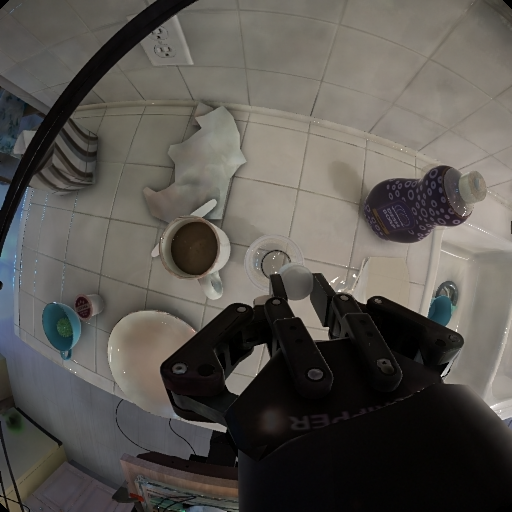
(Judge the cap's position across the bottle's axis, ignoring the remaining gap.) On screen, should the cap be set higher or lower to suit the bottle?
higher
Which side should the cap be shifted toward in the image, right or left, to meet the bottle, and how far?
Left, 10.9 mm
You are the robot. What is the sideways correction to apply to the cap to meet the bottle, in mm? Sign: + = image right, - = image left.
-10.9 mm
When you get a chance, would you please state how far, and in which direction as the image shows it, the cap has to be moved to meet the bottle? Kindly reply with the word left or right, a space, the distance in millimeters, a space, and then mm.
left 10.9 mm
